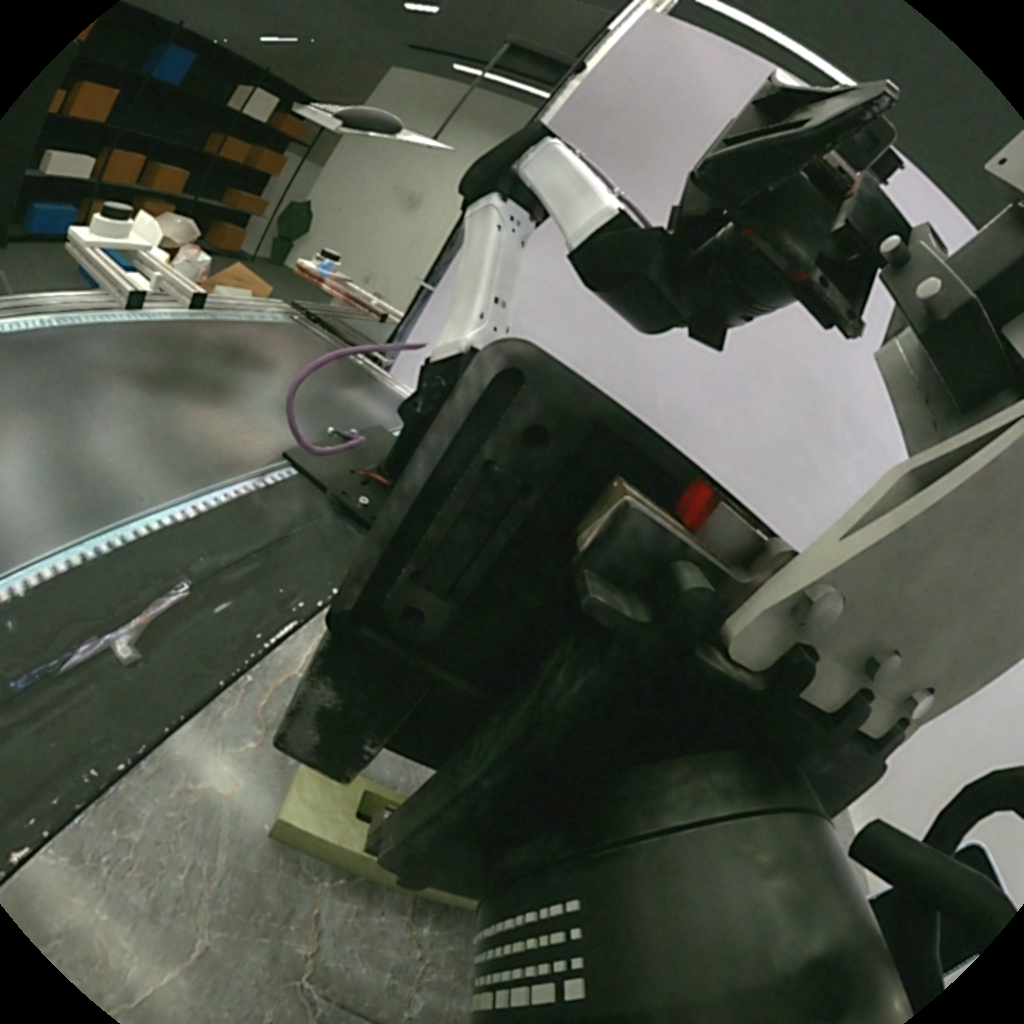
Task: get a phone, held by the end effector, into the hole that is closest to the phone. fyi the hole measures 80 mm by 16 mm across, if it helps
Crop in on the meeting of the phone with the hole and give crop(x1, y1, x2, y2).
crop(260, 640, 580, 960)
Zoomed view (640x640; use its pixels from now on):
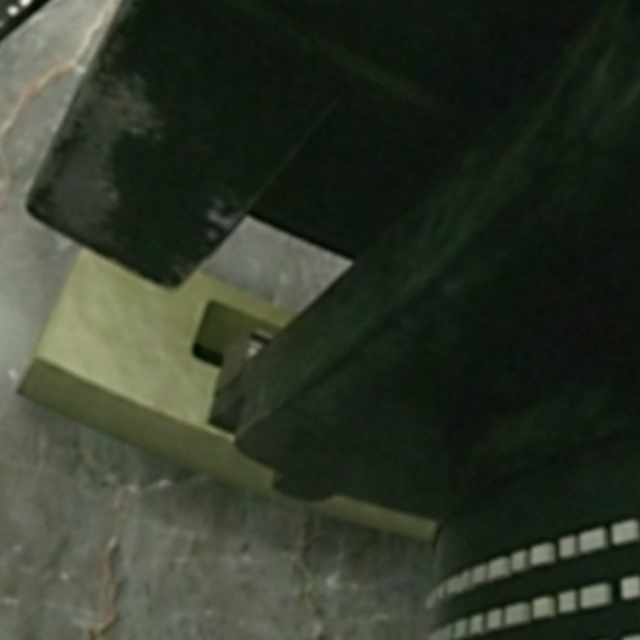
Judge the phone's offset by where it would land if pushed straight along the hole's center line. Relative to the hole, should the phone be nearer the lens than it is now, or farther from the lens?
Nearer
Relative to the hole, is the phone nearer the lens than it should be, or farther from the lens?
Farther
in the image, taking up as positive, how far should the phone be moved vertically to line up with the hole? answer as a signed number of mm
-28 mm
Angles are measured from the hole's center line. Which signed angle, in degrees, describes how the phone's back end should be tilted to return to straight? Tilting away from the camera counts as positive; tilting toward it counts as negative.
-8°
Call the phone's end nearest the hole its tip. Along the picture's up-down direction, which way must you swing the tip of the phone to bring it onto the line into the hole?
Upward
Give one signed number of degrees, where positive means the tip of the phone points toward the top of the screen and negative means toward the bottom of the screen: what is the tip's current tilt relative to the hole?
-5
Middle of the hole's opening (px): (362, 389)
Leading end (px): (353, 245)
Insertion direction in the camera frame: [-0.53, 0.75, 0.39]
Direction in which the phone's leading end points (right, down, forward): [-0.54, 0.81, 0.24]
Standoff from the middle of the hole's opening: 21 mm
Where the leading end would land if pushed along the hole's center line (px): (316, 278)
